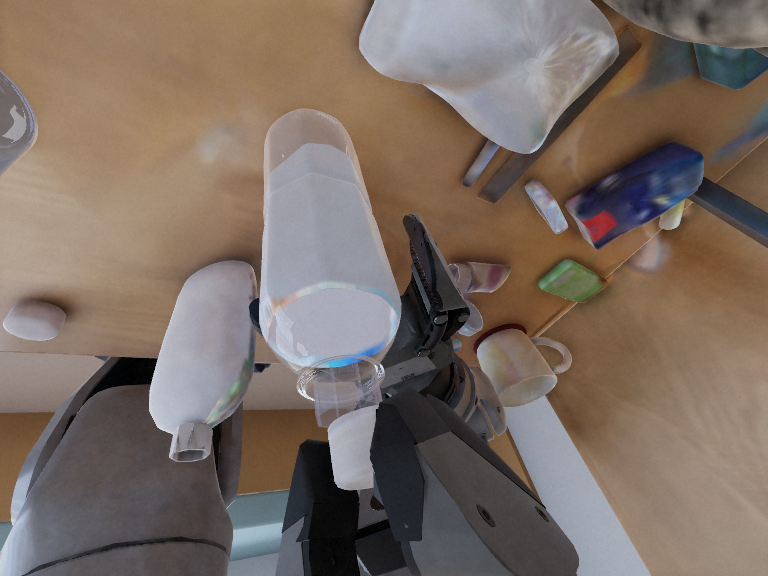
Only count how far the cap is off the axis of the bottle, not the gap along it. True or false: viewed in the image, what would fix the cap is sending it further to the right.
False

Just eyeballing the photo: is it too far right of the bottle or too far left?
It's too far right.

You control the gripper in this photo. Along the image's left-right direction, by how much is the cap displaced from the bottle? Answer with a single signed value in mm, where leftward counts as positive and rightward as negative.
-6.8 mm

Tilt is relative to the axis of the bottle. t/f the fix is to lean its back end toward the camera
true

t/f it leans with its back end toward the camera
false

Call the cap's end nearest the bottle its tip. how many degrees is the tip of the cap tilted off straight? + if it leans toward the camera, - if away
+4°
